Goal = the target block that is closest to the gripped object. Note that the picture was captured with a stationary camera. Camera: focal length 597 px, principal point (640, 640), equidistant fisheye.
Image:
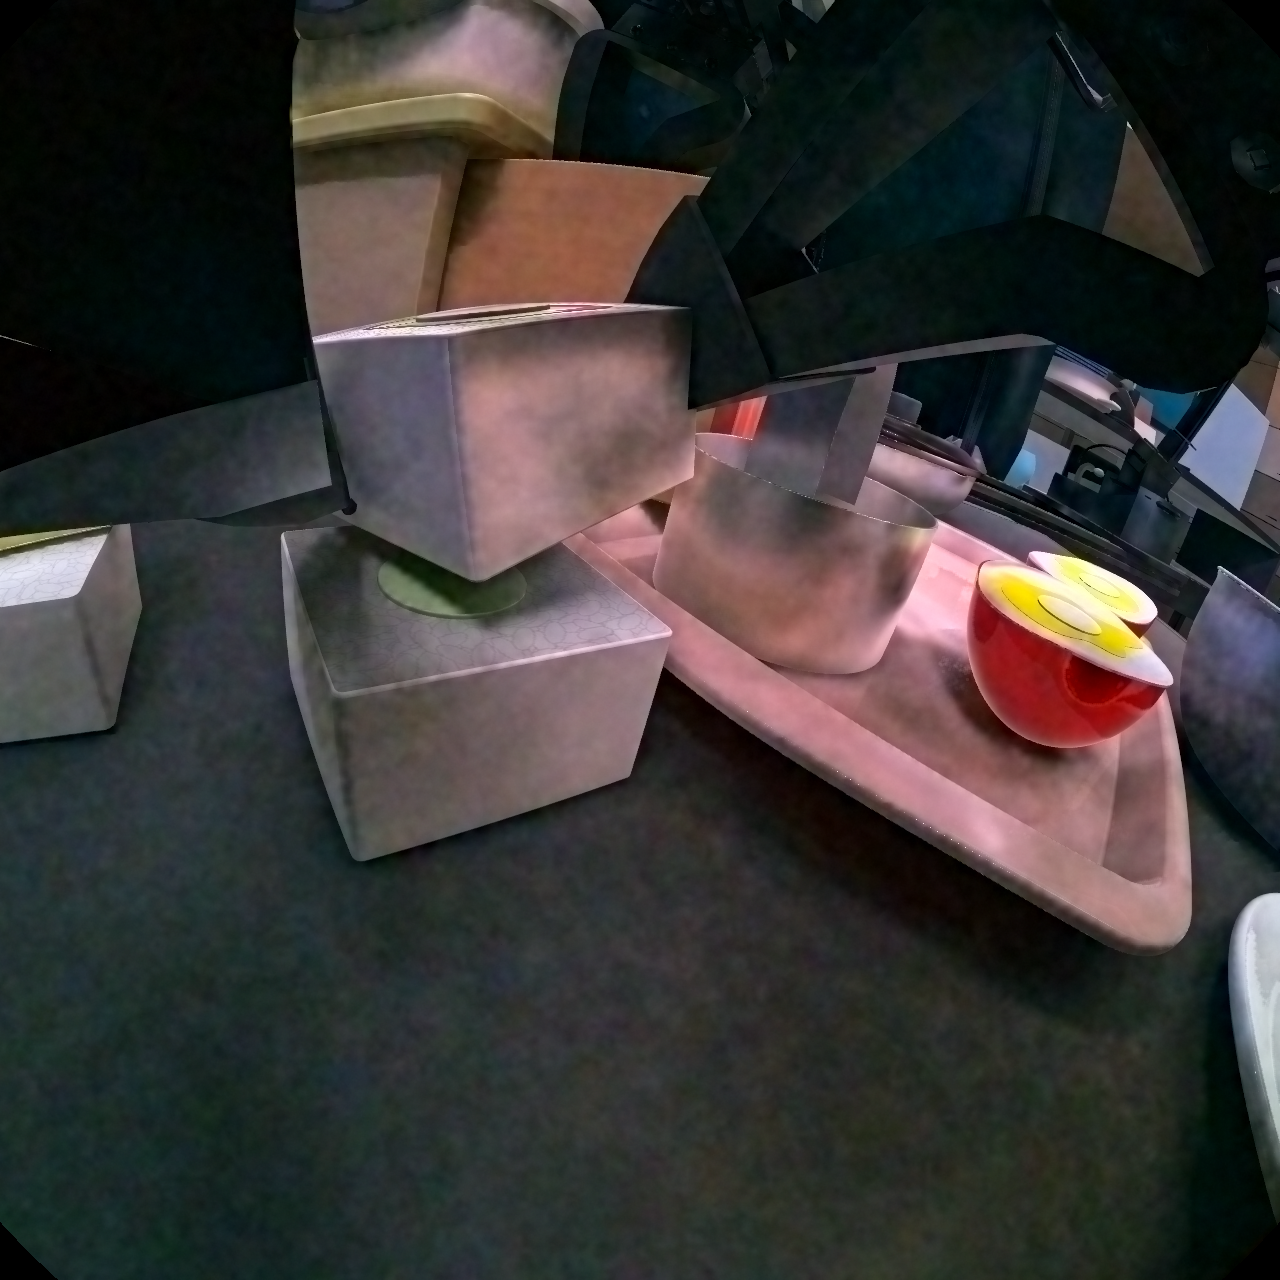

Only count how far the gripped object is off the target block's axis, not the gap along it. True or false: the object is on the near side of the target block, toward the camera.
False

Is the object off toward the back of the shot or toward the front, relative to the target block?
Toward the back

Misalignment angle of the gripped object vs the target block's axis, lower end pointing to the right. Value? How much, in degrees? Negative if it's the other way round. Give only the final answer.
+13

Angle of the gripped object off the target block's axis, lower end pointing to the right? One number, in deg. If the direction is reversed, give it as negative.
+13

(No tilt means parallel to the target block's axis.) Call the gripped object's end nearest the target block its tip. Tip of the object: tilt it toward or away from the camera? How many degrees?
Toward, 3°

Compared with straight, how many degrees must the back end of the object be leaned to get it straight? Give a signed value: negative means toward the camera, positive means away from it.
+3°

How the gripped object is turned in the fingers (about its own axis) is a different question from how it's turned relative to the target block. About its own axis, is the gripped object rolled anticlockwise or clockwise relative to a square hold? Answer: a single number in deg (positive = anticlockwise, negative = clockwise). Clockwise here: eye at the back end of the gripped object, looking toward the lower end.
+16

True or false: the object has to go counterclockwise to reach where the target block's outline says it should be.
False.

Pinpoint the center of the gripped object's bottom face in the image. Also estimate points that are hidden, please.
(497, 491)

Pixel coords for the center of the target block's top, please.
(458, 571)

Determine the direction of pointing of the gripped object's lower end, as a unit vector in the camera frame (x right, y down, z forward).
[-0.01, 0.82, 0.58]

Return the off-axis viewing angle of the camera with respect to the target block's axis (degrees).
65°

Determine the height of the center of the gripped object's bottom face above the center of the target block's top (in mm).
6.5 mm

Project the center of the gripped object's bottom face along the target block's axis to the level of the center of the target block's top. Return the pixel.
(490, 536)
